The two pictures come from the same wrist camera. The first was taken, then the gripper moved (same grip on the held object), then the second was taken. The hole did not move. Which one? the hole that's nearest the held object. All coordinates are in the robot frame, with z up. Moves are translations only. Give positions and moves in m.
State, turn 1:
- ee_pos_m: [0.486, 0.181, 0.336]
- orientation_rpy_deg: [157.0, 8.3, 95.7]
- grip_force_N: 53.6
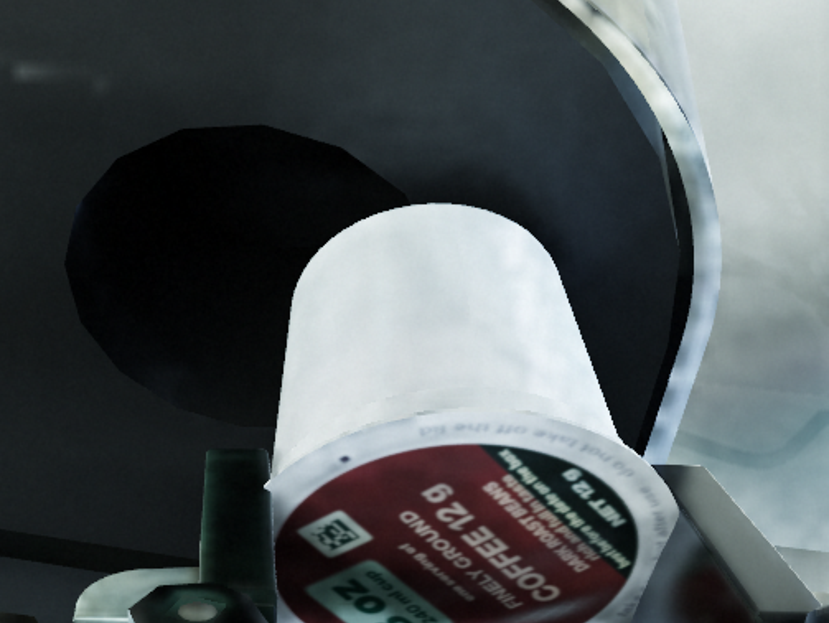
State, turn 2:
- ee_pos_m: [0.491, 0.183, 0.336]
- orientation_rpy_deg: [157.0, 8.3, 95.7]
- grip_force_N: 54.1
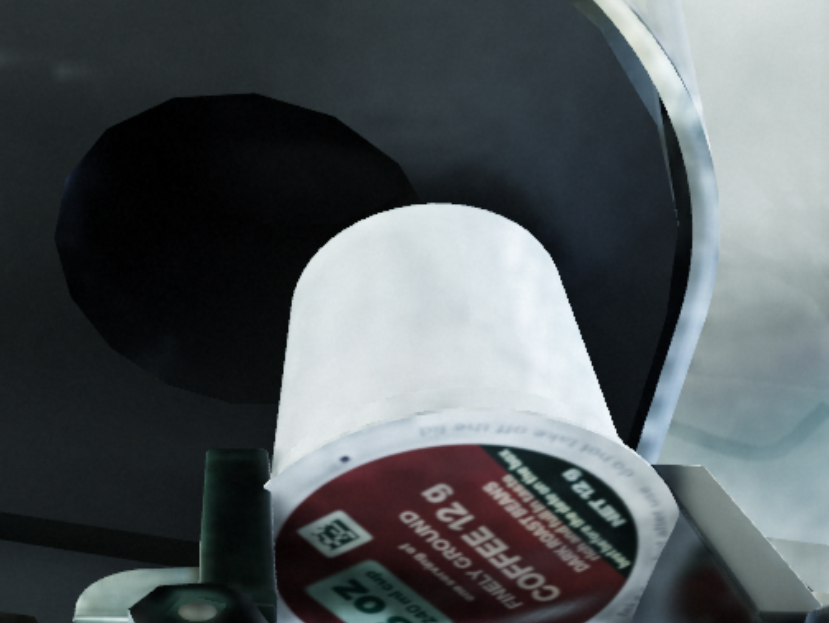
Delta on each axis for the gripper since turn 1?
[0.005, 0.002, 0.000]
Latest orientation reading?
[157.0, 8.3, 95.7]
